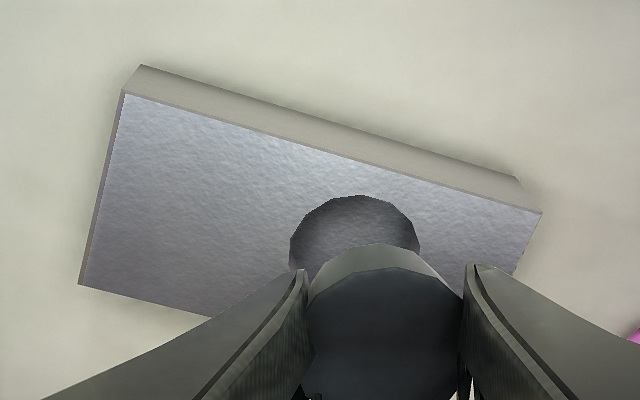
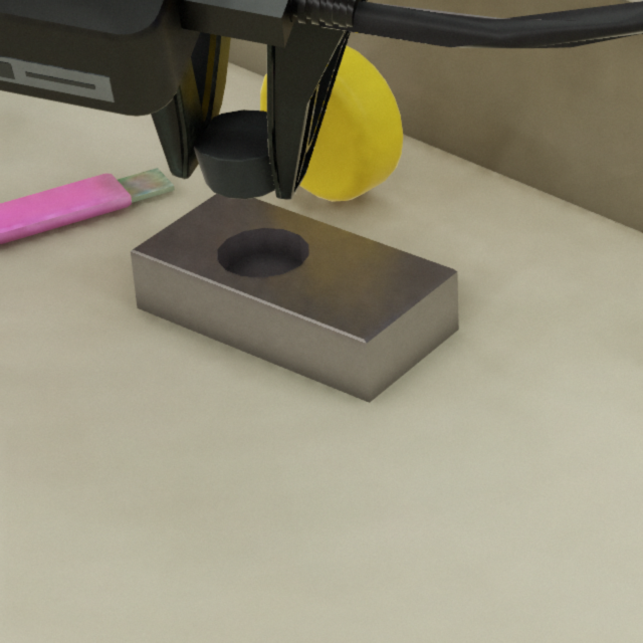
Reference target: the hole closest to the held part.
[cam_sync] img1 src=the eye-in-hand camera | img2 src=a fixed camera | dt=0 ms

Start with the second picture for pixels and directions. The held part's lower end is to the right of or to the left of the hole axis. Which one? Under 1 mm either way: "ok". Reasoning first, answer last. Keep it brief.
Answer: Leading end at (246, 179), hole at (263, 252)
Gap along the axis ≈ 22.2 mm
Pushed straight in, it lands at (253, 262)
Its miss has a component of 10.5 px to the left
Scale that way ≈ 4.28 px/mm
Offset = 10.5 / 4.28 = 2.5 mm
Final answer: Left
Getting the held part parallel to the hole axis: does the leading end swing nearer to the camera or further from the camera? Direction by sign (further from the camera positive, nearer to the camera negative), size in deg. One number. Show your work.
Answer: If it were straight, the held part would be seen about 60° from end-on
It's seen about 59° from end-on
Its back end leans 60 - 59 = 1° nearer to the camera, so its leading end points further from the camera
Final answer: -1
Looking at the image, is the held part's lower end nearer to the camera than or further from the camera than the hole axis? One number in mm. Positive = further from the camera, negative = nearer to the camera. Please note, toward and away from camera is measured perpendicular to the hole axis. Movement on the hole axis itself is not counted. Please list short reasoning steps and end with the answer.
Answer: The second picture: leading end at (246, 179), hole at (263, 252)
The first picture: leading end at (373, 301), hole at (354, 255)
Let g be the gap along the axis, d the offset away from the second picture's camera, and s the offset to the right in the second picture
s ≈ -2.5 mm
In the second picture it looks 16.7 mm out along the axis: 0.85 g + 0.53 d = 16.7
In the first picture it looks 6.6 mm out along the axis: 0.48 g + 0.86 d + 0.2 s = 6.6
Solving: g = 22.2 mm, d = -4.2 mm
Final answer: -4.2
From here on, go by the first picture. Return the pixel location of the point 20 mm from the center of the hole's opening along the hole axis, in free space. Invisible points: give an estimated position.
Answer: (366, 322)
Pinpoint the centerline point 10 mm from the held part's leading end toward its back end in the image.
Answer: (382, 343)
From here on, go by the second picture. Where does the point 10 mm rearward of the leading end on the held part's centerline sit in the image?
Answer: (242, 141)
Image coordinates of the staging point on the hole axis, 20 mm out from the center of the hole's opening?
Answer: (257, 178)
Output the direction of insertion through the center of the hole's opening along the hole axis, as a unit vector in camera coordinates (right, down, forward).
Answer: [0.05, 0.83, 0.56]
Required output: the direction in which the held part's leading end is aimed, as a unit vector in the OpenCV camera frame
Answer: [0.06, 0.82, 0.57]
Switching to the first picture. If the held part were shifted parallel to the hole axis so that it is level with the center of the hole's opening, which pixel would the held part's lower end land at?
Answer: (358, 229)
